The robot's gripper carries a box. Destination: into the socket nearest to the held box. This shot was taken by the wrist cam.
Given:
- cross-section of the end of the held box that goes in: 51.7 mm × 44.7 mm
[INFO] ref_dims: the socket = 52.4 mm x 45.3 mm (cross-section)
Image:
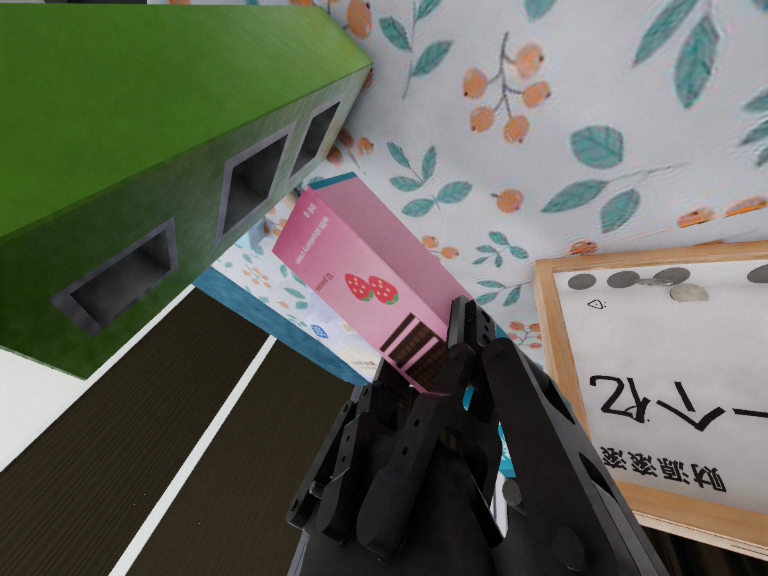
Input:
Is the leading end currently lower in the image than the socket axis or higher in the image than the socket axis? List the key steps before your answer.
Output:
Leading end at [311, 210], socket at [254, 186]
Gap along the axis ≈ 32.0 mm
Pushed straight in, it lands at [260, 171]
Its miss has a component of 15.3 px up in the image
Scale that way ≈ 1.81 px/mm
Offset = 15.3 / 1.81 = 8.5 mm
=> higher
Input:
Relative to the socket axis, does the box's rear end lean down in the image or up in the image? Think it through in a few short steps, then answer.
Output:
Leading end at [311, 210]
50 mm back along its center line: [372, 271]
If it were straight, that would be at [378, 260]
The difference has a component of 12.4 px down in the image
At about 1.6 px/mm, that's 12.4 / 1.6 = 7.8 mm
Its rear end leans asin(7.8 / 50) = 9° that way, so its leading end points up in the image
=> down
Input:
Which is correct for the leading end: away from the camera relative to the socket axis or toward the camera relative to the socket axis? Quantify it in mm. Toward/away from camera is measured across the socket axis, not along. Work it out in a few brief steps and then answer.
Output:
Leading end at [311, 210], socket at [254, 186]
Gap along the axis ≈ 32.0 mm
Pushed straight in, it lands at [260, 171]
Its miss has a component of 3.2 px toward the camera
Scale that way ≈ 0.64 px/mm
Offset = 3.2 / 0.64 = 5.0 mm
=> toward, 5.0 mm
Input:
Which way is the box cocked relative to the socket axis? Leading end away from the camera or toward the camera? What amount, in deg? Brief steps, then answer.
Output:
If it were straight, the box would be seen about 84° from end-on
It's seen about 72° from end-on
Its rear end leans 84 - 72 = 12° toward the camera, so its leading end points away from the camera
=> away, 12°
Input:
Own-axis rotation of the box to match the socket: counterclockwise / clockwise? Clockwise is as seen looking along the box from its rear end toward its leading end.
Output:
counterclockwise
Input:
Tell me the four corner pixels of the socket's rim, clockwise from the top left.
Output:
[232, 167], [288, 133], [267, 197], [222, 236]
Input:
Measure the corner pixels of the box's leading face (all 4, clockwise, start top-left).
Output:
[304, 182], [353, 170], [315, 227], [269, 251]
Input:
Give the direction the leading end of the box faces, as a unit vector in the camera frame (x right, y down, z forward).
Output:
[-0.70, -0.70, -0.11]
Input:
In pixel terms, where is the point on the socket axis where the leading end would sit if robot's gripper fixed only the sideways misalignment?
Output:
[304, 222]
